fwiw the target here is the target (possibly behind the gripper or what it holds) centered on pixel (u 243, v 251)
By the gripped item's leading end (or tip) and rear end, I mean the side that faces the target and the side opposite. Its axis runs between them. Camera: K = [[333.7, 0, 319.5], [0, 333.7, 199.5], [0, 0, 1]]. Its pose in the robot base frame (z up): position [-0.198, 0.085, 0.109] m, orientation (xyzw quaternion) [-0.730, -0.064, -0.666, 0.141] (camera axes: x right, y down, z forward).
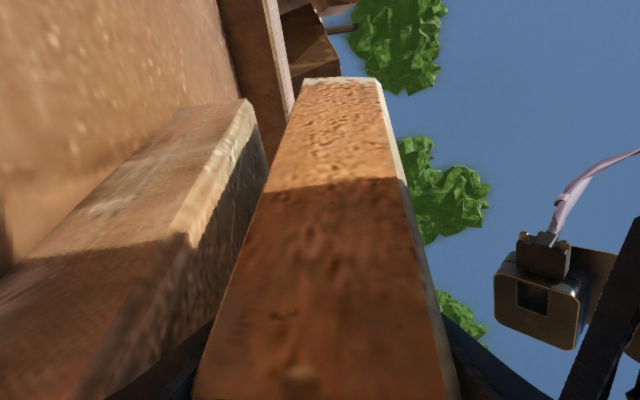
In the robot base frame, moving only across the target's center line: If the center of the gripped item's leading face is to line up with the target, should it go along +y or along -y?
-y
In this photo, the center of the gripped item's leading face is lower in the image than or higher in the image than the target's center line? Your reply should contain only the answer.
Higher
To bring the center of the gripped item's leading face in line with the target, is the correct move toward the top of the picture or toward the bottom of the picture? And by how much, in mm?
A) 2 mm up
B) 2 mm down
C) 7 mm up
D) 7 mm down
D
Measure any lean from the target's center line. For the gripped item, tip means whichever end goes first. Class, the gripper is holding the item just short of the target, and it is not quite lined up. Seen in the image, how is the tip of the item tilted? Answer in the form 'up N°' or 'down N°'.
up 7°
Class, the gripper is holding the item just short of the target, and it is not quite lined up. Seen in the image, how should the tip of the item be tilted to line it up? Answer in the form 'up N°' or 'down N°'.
down 7°
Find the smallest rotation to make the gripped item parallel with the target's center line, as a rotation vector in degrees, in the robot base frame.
[-7, -2, 0]
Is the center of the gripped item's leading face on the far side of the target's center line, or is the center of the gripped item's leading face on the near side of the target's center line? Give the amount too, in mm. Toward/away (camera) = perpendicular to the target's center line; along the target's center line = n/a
Far side, 1 mm
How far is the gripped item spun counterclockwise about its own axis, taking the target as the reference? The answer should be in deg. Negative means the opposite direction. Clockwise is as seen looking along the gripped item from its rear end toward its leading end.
2
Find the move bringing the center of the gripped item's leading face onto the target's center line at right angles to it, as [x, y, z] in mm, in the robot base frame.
[0.1, -6.9, 0.0]
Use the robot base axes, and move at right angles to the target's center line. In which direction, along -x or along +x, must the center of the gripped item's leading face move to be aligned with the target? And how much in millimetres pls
0 mm
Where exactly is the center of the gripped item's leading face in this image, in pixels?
(288, 233)
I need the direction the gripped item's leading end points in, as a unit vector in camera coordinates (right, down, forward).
[-1.00, -0.01, 0.08]
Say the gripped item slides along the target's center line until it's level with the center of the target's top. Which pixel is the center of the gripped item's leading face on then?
(243, 238)
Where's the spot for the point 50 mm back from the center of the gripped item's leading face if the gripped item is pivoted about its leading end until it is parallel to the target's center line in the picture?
(389, 221)
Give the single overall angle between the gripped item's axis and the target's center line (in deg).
7 degrees
